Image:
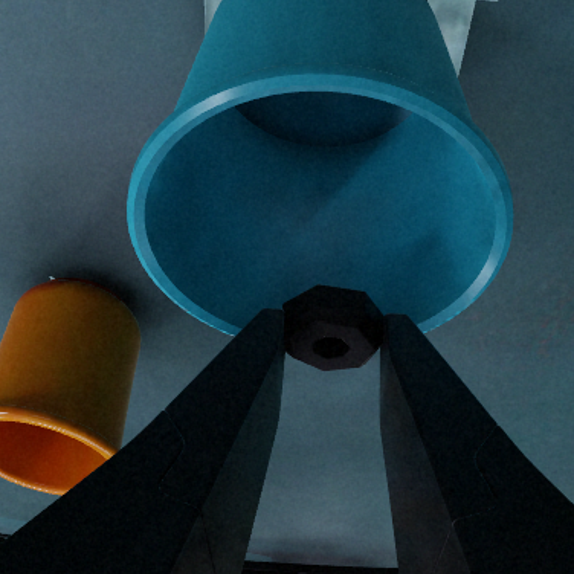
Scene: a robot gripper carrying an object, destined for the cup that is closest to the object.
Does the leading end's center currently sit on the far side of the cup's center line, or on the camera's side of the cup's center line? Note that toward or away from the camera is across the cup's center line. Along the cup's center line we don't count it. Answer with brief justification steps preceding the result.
Leading end at [333, 316], cup at [319, 243]
Gap along the axis ≈ 8.1 mm
Pushed straight in, it lands at [334, 281]
Its miss has a component of 37.7 px away from the camera
Scale that way ≈ 3.76 px/mm
Offset = 37.7 / 3.76 = 10.0 mm
Answer: Far side
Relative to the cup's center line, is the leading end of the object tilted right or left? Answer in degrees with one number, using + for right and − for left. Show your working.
Leading end at [333, 316]
10 mm back along its center line: [329, 363]
If it were straight, that would be at [332, 362]
The difference has a component of 2.4 px left
At about 5.93 px/mm, that's 2.4 / 5.93 = 0.4 mm
Its tail end leans asin(0.4 / 10) = 2° that way, so its leading end points right
Answer: 2
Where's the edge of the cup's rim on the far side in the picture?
[317, 348]
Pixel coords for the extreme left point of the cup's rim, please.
[142, 239]
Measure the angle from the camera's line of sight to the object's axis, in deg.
52
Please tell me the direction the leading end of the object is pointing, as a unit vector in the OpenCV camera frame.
[0.12, -0.75, 0.66]
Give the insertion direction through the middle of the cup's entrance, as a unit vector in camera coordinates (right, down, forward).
[0.08, -0.74, 0.66]
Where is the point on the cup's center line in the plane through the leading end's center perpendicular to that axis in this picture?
[317, 278]
